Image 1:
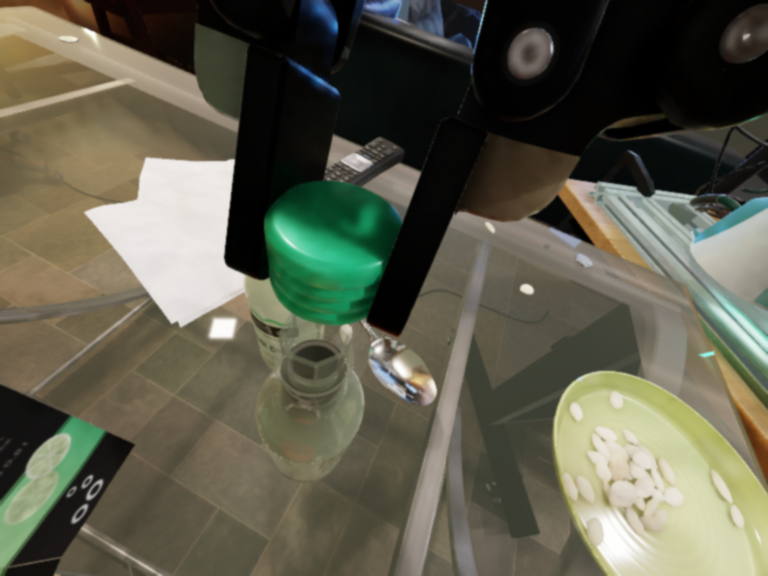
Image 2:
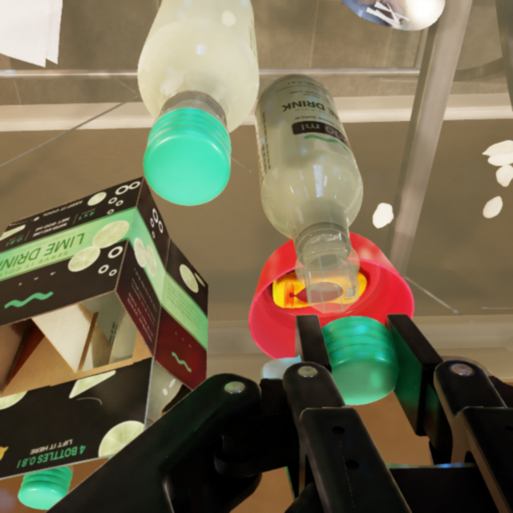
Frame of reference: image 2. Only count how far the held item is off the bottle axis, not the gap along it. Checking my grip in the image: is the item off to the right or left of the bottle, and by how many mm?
Right, 2.3 mm
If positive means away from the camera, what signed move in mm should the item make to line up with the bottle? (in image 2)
+1.5 mm
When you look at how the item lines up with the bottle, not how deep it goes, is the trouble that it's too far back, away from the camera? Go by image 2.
No
